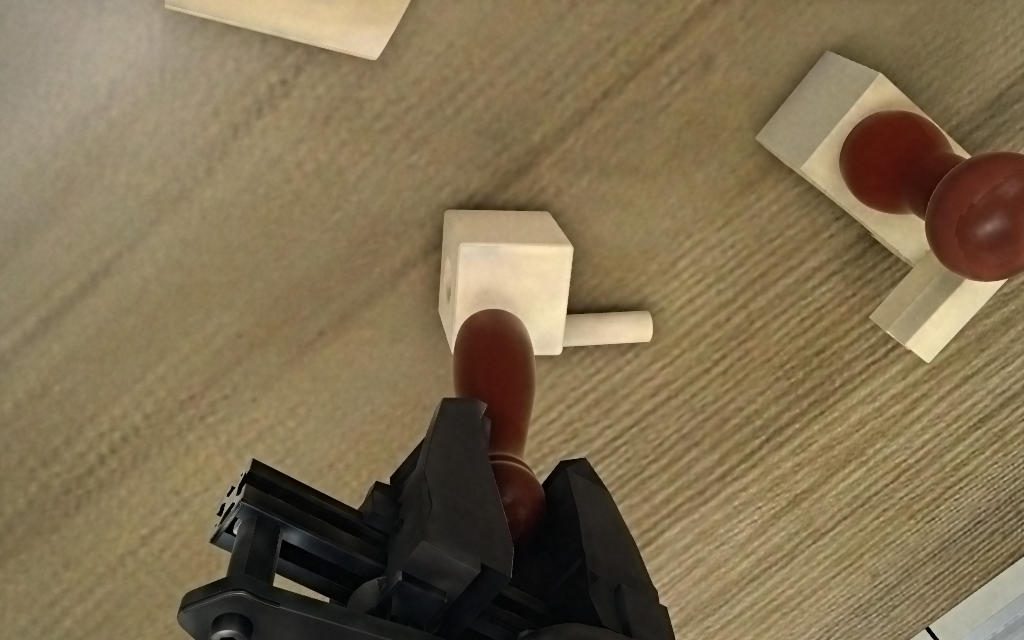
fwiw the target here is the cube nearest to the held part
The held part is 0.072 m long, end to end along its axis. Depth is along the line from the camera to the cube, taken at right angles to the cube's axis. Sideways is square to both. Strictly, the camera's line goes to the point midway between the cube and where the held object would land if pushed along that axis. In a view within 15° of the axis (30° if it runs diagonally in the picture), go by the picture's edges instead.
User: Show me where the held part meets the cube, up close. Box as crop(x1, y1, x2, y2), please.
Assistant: crop(350, 180, 740, 570)
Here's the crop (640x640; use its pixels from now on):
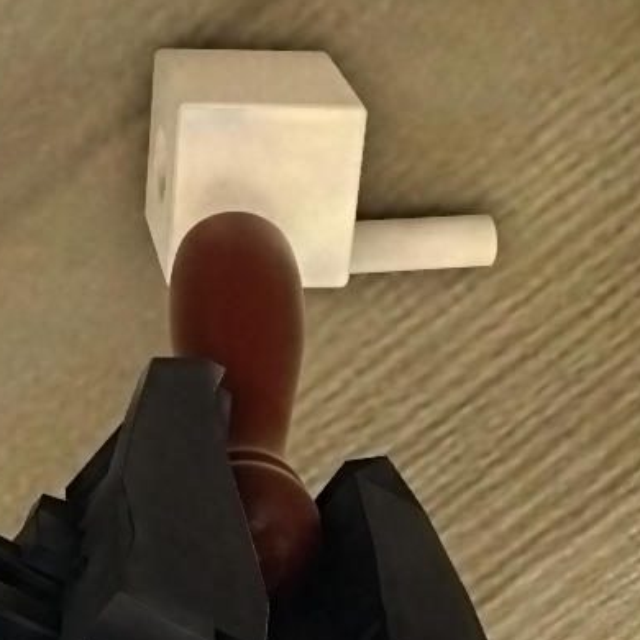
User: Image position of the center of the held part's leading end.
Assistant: [234, 260]
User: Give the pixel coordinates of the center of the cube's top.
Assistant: [267, 202]
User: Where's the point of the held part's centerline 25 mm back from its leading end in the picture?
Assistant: [237, 354]
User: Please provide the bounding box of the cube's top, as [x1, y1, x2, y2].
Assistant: [167, 108, 370, 292]
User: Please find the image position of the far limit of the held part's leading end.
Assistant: [255, 308]
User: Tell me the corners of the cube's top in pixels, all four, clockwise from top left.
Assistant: [179, 108], [370, 110], [349, 290], [167, 292]
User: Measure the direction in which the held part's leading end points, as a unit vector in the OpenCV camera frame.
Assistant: [-0.03, -0.48, 0.87]
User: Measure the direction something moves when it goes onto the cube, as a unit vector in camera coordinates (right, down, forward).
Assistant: [-0.19, -0.42, 0.89]
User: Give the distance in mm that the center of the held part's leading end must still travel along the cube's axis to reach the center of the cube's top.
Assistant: 11.4 mm
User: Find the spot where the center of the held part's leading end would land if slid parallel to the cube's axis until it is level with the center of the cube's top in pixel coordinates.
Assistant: [221, 228]
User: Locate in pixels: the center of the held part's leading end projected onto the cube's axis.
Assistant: [282, 234]
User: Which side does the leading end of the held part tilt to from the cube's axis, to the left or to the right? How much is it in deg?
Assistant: 10° right
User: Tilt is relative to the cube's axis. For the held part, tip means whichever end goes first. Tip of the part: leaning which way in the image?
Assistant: Right
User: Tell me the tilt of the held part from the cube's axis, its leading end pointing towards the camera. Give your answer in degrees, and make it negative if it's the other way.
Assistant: 0
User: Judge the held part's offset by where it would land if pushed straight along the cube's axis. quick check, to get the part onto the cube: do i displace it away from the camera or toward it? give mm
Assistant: toward the camera, 0.9 mm
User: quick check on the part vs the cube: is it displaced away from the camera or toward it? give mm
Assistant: away from the camera, 0.9 mm
